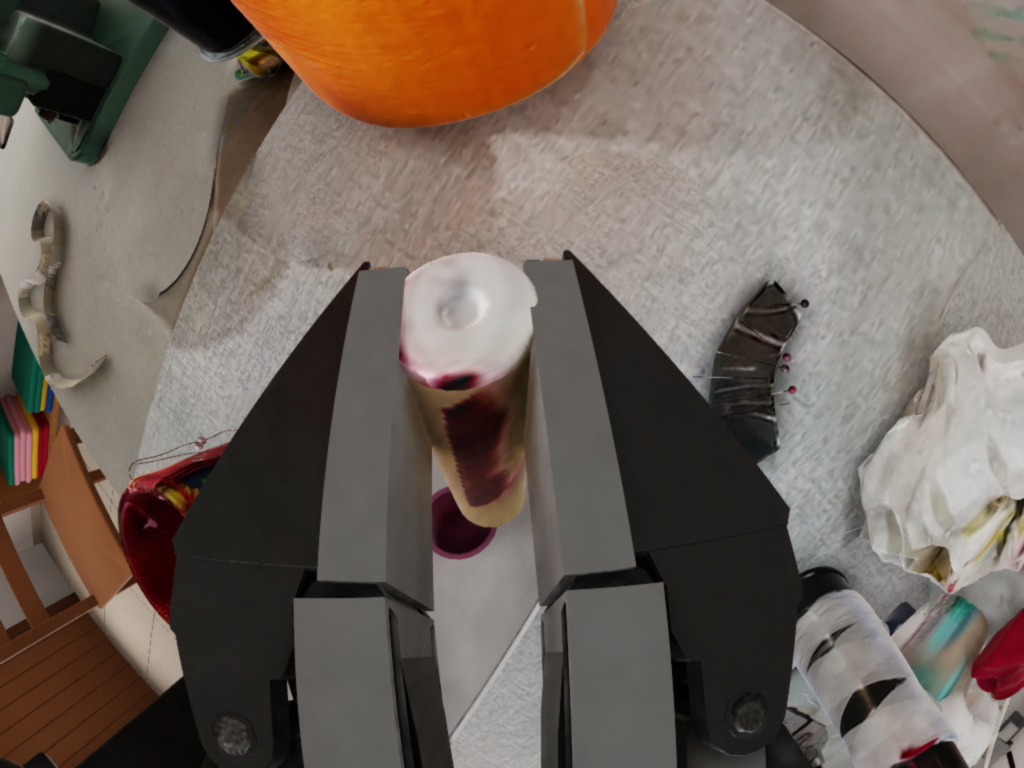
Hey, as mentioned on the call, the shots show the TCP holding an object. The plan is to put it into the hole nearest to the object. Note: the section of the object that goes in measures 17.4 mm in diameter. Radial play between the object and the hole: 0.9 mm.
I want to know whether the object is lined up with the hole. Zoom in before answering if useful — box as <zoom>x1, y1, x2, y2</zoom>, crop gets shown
<zoom>330, 280, 650, 600</zoom>
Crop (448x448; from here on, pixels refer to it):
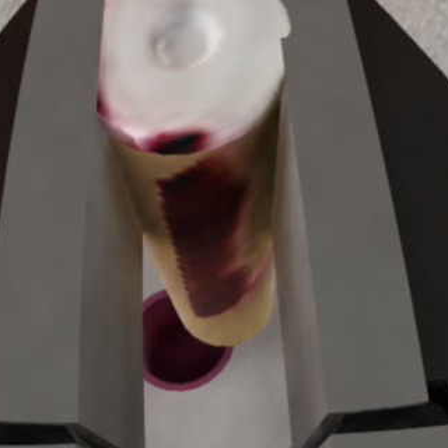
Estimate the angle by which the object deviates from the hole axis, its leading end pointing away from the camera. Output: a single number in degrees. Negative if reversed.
5
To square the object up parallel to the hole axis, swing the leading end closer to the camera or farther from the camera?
Closer
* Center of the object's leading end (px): (224, 300)
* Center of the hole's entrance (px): (179, 337)
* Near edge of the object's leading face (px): (239, 345)
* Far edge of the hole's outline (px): (167, 295)
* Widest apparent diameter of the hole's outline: 95 px
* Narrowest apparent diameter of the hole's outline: 89 px
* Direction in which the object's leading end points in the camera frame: [0.01, 0.51, 0.86]
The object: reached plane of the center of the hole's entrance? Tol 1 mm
No
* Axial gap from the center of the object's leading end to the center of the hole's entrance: 16.0 mm
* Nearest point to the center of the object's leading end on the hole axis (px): (168, 309)
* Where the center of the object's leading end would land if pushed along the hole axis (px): (230, 329)
